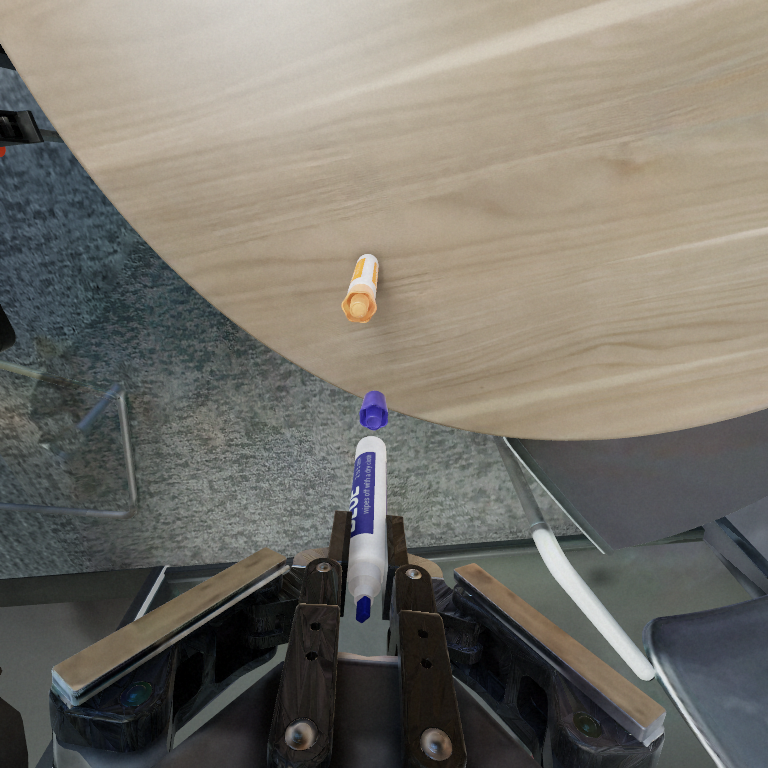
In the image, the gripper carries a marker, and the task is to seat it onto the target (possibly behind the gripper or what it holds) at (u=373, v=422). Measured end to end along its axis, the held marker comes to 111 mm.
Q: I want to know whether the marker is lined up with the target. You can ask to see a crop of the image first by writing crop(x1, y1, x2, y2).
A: crop(300, 390, 420, 510)
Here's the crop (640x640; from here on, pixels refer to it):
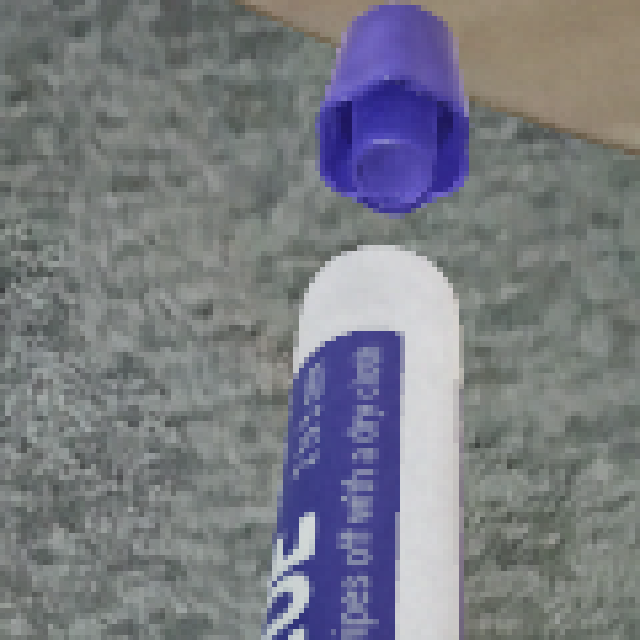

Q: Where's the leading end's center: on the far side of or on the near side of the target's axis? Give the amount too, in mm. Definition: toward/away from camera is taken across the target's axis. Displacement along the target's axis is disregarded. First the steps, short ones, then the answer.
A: Leading end at (380, 314), target at (391, 174)
Gap along the axis ≈ 24.8 mm
Pushed straight on, it lands at (387, 189)
Its miss has a component of 16.0 px to the far side
Scale that way ≈ 7.14 px/mm
Offset = 16.0 / 7.14 = 2.2 mm
So: 2.2 mm to the far side

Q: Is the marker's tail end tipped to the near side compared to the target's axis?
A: yes
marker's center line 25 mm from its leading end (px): (373, 444)
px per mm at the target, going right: 8.5
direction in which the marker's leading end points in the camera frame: [0.00, -0.37, 0.93]
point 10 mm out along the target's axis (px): (389, 221)
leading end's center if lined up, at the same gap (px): (384, 297)
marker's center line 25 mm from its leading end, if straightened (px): (371, 464)
